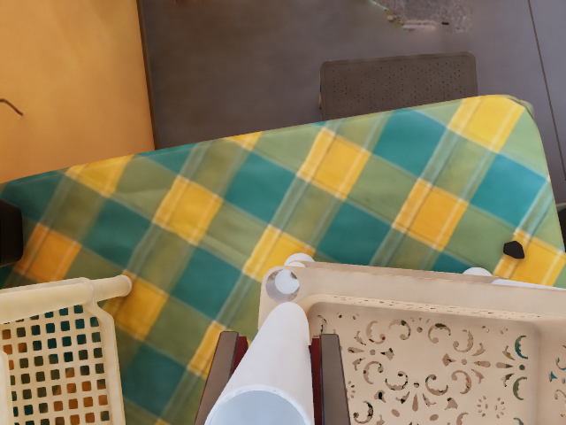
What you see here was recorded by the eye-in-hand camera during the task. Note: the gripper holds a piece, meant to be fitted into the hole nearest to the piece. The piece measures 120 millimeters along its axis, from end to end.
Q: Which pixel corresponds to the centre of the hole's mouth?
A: [282, 286]
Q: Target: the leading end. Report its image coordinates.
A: [288, 319]
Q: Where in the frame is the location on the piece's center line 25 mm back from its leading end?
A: [285, 330]
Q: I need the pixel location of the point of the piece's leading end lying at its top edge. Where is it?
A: [288, 301]
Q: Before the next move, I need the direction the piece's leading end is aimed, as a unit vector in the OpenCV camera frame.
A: [0.05, 0.08, 1.00]
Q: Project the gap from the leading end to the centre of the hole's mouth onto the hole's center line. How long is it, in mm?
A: Unclear from nearly end-on: roughly 11 to 33 mm. A look from the side would help.
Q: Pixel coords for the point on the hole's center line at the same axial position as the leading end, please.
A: [278, 290]
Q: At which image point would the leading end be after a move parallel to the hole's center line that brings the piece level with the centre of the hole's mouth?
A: [291, 312]
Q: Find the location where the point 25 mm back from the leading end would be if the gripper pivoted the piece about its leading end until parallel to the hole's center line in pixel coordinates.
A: [284, 330]
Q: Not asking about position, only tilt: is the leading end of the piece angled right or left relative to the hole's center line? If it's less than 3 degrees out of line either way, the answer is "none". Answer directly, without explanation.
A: none
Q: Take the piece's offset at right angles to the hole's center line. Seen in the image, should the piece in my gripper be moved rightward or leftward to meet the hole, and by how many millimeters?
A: Leftward, 4 mm
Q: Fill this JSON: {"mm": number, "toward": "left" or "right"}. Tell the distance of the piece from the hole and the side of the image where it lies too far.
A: {"mm": 4, "toward": "right"}
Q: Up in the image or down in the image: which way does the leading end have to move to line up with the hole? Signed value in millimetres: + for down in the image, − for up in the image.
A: -12
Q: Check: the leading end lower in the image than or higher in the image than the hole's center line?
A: lower
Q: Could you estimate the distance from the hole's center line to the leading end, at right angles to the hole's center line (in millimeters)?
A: 13
